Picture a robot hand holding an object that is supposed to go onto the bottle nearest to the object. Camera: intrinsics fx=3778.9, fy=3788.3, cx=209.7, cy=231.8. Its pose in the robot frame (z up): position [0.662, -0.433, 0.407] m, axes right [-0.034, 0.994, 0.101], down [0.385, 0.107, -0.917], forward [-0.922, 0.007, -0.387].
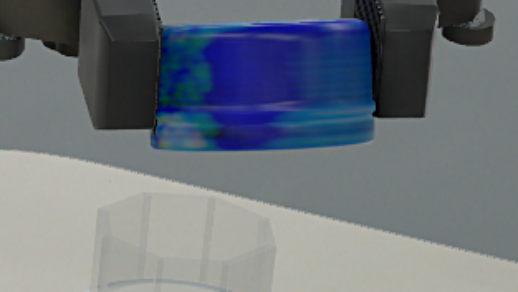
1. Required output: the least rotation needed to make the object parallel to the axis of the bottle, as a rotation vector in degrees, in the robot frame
[-8, 19, 0]

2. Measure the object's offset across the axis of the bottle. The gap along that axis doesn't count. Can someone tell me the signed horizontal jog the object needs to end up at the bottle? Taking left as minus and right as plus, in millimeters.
-9.4 mm

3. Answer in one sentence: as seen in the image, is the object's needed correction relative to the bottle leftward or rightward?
Its needed correction is leftward.

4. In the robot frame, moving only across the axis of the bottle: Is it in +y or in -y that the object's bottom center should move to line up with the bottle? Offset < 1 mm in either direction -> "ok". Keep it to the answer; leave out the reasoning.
-y

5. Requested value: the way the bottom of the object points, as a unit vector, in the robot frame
[0.32, 0.14, -0.94]

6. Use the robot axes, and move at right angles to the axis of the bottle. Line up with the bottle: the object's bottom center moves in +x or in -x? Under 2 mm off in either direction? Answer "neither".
+x

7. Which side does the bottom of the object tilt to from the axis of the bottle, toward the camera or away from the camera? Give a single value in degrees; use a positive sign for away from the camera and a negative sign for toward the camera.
-19

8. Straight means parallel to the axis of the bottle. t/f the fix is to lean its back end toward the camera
true

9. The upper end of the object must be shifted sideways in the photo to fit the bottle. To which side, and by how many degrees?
Right, 8°

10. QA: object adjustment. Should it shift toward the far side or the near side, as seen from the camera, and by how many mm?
Near side, 3.1 mm
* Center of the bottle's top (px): [186, 227]
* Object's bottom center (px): [262, 145]
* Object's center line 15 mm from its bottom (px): [259, 37]
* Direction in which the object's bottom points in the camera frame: [0.03, 1.00, 0.07]
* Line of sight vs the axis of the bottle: 67°
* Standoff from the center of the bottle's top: 12.3 mm
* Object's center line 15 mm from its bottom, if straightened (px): [274, 44]
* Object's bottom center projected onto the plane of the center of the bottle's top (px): [253, 226]
